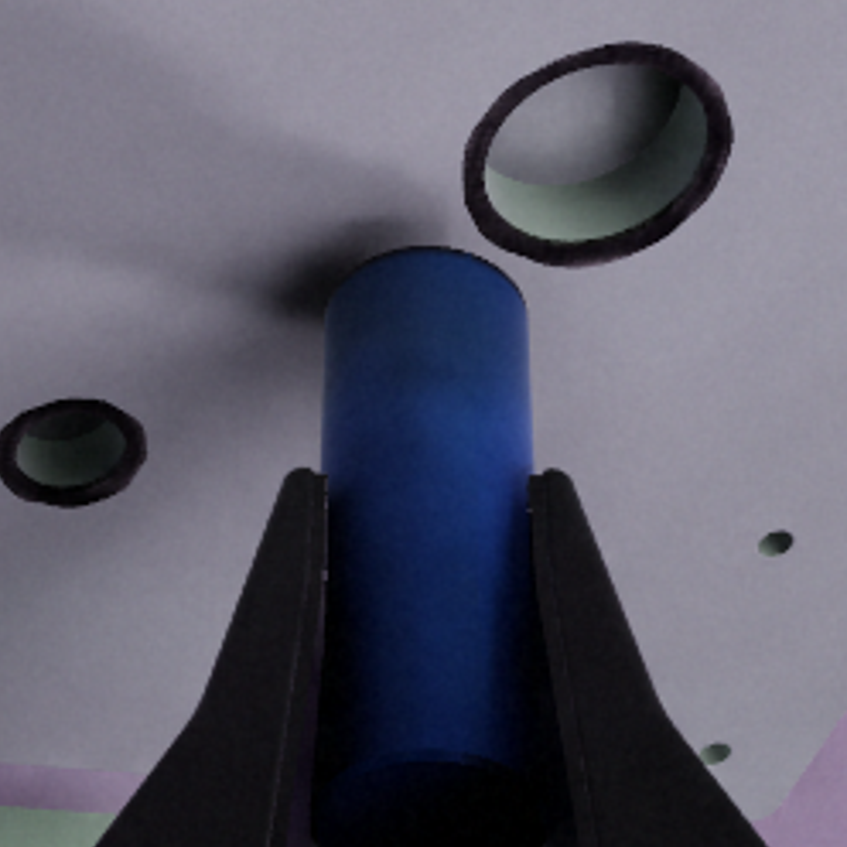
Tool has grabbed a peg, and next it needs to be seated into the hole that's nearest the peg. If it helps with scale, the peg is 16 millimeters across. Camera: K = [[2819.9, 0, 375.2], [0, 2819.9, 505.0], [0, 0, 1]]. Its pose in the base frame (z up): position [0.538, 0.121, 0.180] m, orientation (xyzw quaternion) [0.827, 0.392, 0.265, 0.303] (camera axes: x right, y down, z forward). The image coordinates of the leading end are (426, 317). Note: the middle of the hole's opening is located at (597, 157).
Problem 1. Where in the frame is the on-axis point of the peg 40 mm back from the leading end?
(428, 713)
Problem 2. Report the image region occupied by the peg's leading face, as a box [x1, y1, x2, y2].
[324, 241, 528, 390]
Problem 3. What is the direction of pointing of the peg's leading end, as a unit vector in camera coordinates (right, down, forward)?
[0.01, -0.73, 0.69]
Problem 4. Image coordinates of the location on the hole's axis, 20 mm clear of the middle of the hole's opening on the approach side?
(666, 328)
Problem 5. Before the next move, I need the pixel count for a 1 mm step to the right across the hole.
12.9
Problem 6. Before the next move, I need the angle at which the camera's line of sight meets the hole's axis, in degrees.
42 degrees
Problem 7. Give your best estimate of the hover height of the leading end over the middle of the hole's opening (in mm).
5.6 mm
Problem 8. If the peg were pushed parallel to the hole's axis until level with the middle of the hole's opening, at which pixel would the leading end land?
(411, 271)
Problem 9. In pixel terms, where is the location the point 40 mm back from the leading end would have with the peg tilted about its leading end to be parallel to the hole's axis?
(550, 703)
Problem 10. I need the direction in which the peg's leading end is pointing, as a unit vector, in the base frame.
[0.11, 0.17, -0.98]
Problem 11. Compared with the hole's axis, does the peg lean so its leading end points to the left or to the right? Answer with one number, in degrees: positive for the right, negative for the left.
+12
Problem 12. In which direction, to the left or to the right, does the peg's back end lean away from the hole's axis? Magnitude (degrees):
left, 12 degrees
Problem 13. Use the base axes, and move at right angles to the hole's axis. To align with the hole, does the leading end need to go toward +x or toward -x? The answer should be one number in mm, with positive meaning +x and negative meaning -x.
+0.8
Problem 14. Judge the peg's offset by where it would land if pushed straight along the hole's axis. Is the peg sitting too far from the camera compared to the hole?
Yes
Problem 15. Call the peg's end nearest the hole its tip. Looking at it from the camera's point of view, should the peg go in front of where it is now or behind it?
front
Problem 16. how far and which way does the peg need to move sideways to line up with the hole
16.8 mm right
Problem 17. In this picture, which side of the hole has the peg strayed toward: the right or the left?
It has strayed toward the left.
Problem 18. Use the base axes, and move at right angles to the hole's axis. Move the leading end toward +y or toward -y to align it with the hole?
+y
